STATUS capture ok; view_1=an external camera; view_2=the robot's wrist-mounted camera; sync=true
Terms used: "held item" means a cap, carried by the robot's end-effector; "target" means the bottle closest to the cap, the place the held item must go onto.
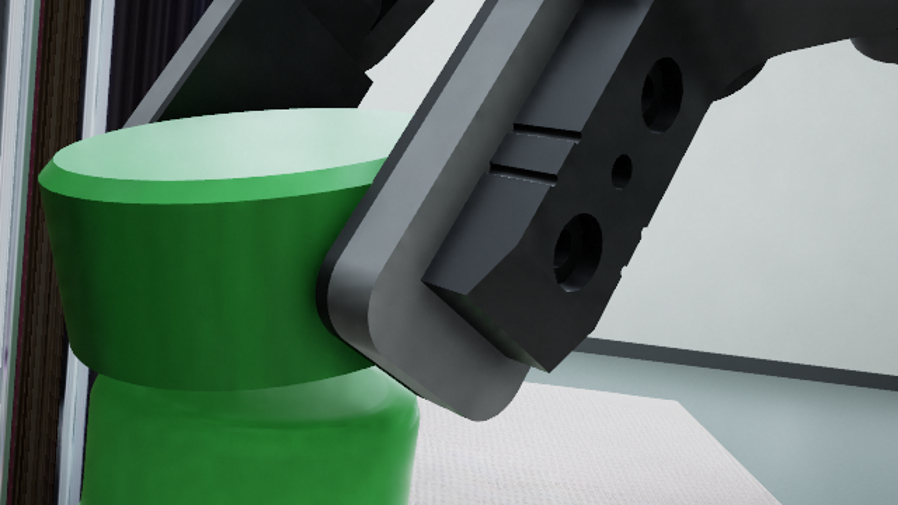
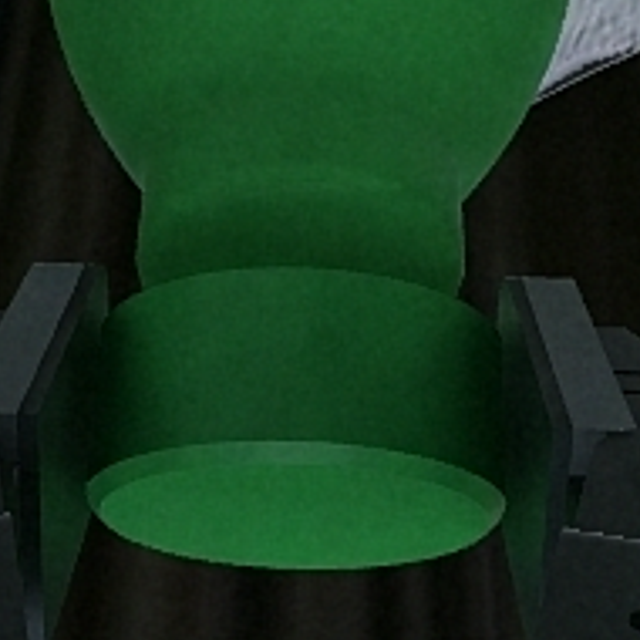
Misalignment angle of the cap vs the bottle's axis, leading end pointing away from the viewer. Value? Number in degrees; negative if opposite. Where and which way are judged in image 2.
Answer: -14.2

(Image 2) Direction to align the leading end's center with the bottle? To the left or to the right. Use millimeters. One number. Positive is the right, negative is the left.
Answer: -0.4

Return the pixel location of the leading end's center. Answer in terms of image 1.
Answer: (275, 303)

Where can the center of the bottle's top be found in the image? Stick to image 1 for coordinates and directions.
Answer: (264, 375)

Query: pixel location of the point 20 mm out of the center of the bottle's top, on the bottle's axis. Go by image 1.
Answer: (286, 188)

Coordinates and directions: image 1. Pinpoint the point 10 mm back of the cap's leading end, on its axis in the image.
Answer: (265, 210)

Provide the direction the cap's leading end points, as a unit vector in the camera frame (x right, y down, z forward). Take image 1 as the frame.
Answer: [0.04, 0.95, 0.31]

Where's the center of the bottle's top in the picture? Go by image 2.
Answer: (300, 286)

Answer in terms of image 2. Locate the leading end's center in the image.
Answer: (301, 349)

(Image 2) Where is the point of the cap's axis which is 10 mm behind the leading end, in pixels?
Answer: (298, 446)

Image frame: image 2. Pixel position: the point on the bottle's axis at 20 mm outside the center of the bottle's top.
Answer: (294, 453)

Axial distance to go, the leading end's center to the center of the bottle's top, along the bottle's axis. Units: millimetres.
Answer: 8.0 mm

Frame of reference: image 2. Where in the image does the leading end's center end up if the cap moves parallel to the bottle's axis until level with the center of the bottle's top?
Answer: (303, 286)

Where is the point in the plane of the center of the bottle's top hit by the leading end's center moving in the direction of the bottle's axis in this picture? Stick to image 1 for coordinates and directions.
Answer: (267, 376)

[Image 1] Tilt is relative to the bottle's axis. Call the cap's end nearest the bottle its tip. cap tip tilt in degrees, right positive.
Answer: 11.8

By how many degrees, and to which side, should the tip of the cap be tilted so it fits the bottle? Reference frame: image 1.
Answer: 11.8° to the left

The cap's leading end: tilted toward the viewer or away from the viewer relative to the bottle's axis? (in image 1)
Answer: away

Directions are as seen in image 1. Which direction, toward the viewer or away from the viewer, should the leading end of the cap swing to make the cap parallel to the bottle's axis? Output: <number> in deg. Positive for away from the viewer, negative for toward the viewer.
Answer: -7.9
